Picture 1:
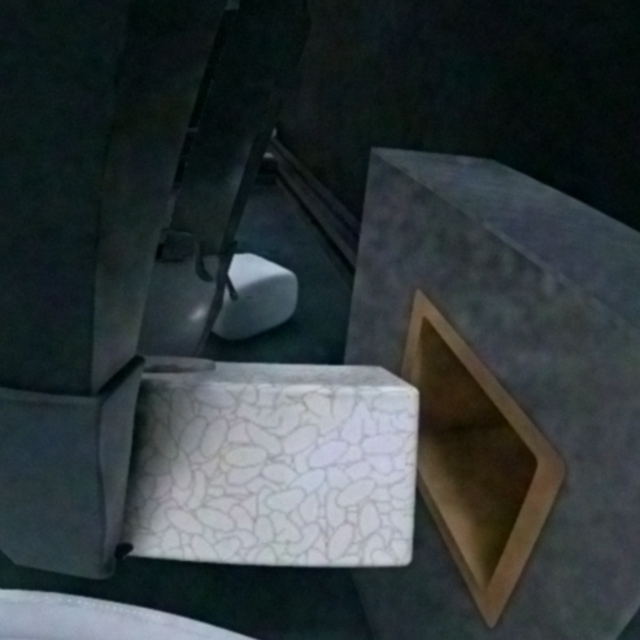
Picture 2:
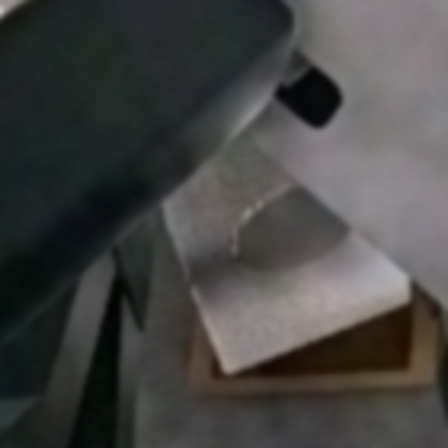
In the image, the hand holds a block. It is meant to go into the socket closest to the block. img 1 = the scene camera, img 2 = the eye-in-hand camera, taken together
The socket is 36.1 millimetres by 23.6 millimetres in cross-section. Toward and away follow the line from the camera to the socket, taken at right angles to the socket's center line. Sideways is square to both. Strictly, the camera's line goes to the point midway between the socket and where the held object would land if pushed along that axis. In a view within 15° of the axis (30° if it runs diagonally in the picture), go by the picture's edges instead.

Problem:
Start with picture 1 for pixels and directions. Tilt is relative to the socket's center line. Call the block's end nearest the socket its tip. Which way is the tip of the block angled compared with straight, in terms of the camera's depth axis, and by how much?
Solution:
Toward the camera, 11.5°
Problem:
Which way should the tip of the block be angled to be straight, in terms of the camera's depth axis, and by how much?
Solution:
Away from the camera, 11.5°
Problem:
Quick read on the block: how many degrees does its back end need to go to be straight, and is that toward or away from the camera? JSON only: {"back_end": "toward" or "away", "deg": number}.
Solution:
{"back_end": "toward", "deg": 11.5}
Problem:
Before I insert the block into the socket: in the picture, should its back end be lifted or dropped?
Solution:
Dropped
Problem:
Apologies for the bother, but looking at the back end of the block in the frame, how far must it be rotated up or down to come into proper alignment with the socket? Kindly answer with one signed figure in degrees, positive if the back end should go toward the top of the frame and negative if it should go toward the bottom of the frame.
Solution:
-5.0°
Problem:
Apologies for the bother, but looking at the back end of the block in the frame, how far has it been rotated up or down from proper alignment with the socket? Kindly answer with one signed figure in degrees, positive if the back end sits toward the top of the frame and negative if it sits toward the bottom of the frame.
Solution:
+5.0°
